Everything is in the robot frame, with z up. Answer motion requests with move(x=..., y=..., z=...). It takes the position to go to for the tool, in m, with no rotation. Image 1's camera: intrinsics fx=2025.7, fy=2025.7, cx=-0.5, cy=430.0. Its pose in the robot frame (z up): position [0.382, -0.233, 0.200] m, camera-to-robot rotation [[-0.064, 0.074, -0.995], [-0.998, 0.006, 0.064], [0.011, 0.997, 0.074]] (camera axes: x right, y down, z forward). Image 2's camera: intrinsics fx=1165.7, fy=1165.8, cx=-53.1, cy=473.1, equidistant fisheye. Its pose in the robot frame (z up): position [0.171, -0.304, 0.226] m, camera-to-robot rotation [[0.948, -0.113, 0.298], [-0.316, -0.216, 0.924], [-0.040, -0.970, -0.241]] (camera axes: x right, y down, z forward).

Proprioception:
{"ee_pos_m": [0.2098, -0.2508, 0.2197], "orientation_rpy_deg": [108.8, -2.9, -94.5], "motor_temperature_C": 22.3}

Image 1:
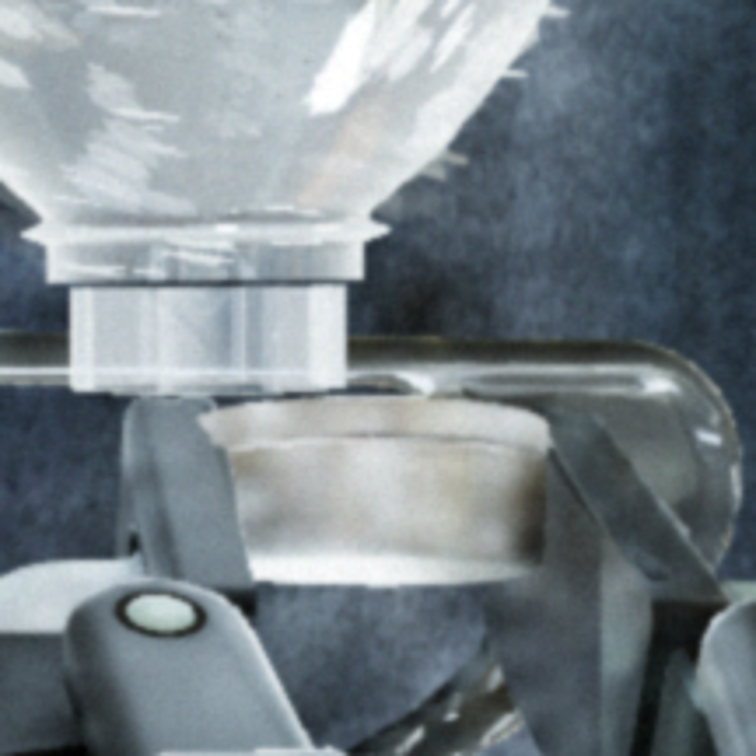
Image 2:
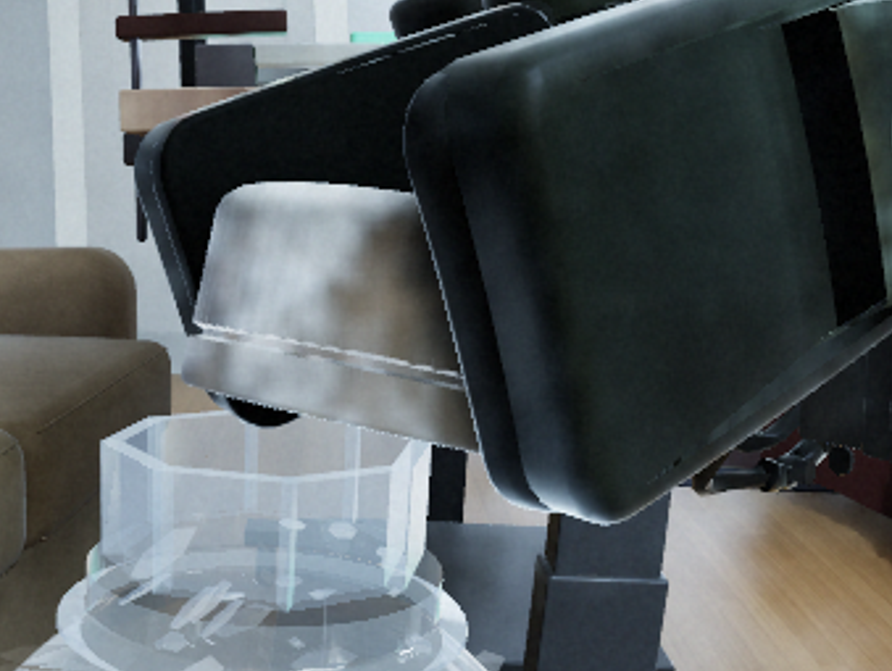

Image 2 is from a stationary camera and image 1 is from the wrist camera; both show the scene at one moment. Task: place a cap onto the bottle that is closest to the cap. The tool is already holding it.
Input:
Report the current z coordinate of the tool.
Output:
0.2197 m
